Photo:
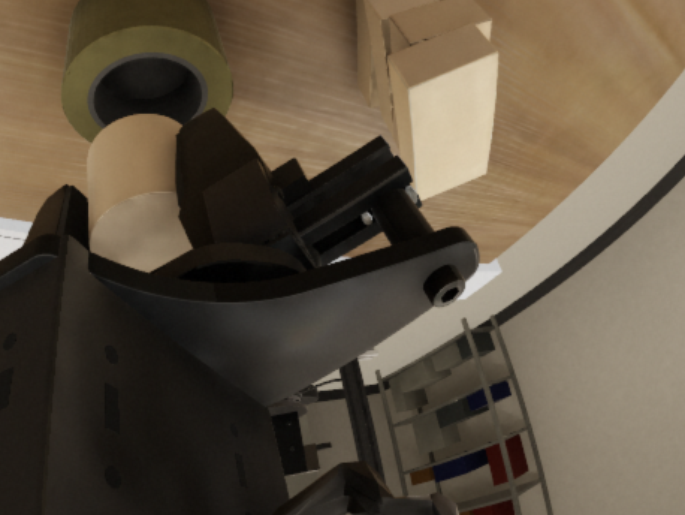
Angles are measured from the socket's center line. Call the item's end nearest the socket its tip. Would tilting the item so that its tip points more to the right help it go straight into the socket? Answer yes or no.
yes
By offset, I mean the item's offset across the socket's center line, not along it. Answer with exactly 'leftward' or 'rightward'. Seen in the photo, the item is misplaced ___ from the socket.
leftward
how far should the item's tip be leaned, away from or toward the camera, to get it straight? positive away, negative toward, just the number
-12°
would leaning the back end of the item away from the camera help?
yes
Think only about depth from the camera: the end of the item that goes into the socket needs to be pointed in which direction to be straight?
Toward the camera
